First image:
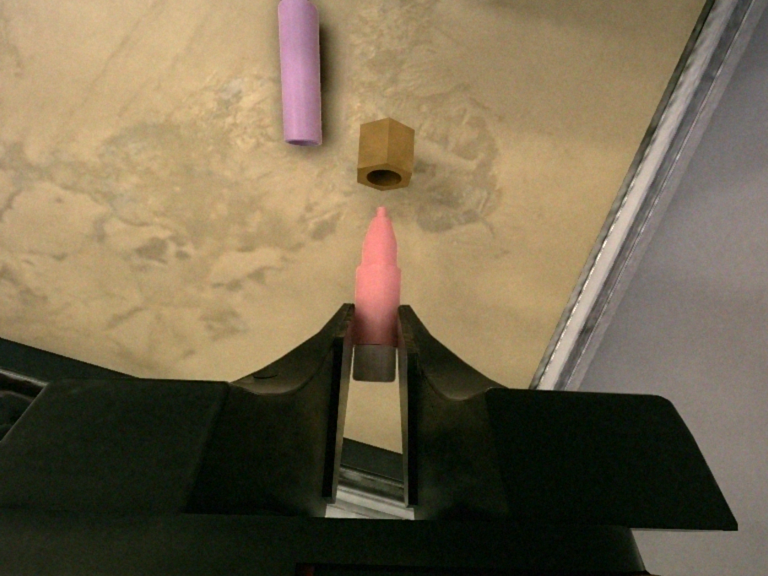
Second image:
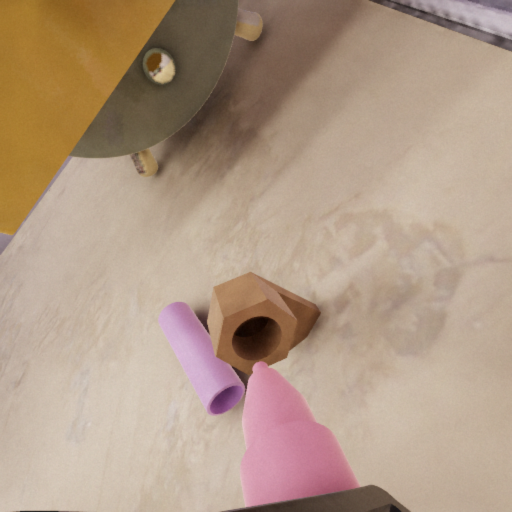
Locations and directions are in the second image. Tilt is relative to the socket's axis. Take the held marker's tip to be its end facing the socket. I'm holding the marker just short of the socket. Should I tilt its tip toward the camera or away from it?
Toward the camera.
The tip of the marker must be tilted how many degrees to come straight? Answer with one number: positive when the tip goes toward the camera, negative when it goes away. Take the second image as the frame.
+5°
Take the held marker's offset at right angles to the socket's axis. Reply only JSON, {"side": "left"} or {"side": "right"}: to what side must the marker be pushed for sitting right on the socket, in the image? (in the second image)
{"side": "right"}
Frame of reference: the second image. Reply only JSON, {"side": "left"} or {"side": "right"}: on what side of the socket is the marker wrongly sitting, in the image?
{"side": "left"}
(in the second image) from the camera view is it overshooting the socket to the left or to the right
to the left
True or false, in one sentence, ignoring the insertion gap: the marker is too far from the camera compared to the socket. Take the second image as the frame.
False, it is not too far from the camera.
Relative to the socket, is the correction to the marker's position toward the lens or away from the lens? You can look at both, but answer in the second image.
Away from the lens
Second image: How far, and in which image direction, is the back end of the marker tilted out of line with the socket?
3° to the left
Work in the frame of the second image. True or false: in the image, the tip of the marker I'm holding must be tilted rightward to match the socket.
False
